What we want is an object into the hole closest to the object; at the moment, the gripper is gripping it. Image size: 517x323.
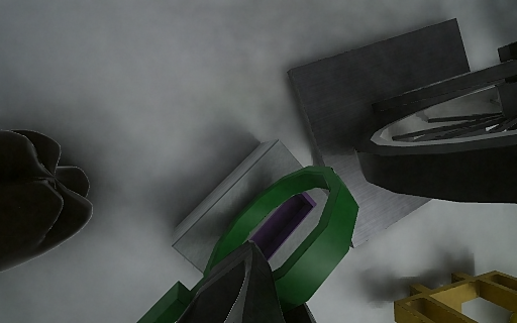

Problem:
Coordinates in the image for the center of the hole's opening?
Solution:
[275, 231]
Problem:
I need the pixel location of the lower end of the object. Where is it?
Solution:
[252, 213]
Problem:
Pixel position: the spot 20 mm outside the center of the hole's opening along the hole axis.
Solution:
[288, 242]
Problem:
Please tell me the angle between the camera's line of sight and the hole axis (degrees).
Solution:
27°
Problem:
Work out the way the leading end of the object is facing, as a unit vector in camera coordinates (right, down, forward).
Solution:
[-0.29, 0.01, 0.96]
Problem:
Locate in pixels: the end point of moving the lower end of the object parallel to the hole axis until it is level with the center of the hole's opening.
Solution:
[251, 211]
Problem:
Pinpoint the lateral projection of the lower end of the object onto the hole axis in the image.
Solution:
[277, 233]
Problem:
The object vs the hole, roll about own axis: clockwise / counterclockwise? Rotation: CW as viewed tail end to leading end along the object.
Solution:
Clockwise
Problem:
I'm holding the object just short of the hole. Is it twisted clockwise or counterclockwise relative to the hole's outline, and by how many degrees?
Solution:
Clockwise, 2 degrees.
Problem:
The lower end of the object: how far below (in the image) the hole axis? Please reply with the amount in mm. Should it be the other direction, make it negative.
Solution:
-13.9
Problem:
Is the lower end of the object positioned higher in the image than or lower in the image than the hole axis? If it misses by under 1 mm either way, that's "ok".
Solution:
Higher
